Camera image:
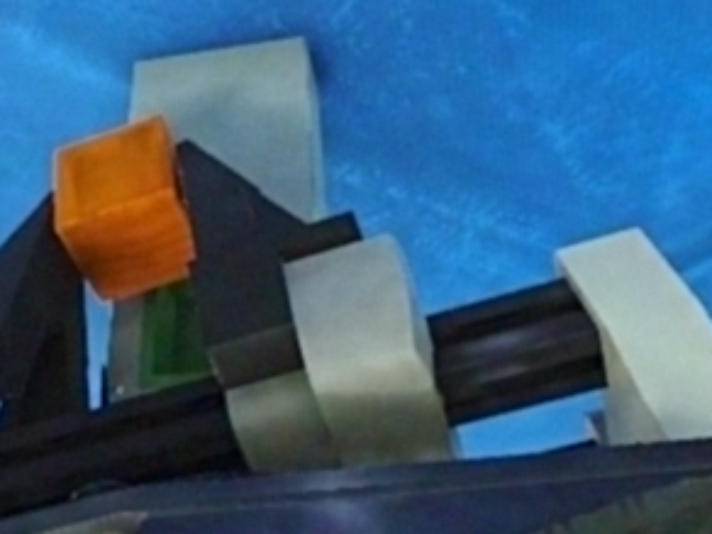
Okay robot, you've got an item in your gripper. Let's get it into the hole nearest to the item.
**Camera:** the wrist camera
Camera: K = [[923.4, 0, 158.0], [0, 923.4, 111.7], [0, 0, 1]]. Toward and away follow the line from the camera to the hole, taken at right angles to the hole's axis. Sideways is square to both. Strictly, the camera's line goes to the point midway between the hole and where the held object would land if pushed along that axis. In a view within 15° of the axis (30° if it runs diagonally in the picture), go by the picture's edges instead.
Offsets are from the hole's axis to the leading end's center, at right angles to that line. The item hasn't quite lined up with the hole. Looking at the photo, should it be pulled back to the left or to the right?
It should be pulled back to the right.
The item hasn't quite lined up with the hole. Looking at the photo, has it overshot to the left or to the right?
It has overshot to the left.
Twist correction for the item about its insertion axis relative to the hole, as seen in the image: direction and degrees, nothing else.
clockwise 12°
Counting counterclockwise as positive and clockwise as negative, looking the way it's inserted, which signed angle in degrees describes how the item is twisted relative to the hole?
12°
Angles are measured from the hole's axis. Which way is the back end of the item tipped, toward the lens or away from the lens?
Away from the lens
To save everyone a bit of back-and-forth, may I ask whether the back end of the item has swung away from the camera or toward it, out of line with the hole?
Away
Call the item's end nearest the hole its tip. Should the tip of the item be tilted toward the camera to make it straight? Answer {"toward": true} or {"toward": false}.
{"toward": false}
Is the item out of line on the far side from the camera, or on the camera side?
On the far side from the camera, 16.3 mm.
